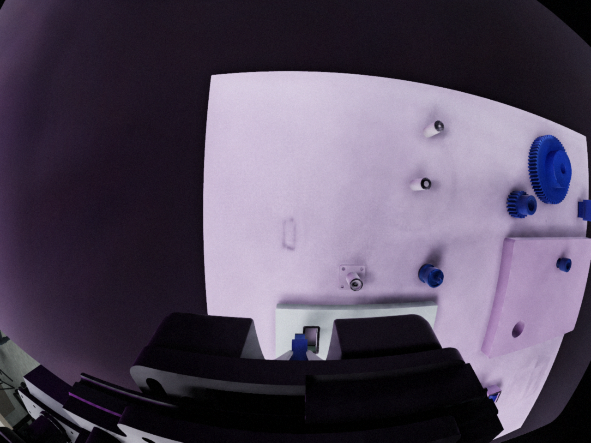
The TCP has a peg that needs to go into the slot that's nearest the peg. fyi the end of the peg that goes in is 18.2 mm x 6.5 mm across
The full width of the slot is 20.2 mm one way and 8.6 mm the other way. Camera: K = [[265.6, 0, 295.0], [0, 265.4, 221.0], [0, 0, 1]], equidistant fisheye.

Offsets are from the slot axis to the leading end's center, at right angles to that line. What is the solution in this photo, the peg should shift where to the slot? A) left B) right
B
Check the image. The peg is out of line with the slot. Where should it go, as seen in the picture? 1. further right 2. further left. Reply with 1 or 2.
1
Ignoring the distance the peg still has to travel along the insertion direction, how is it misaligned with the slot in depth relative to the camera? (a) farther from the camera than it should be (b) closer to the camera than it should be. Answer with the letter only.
b
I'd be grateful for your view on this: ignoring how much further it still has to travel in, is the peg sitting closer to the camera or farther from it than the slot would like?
closer
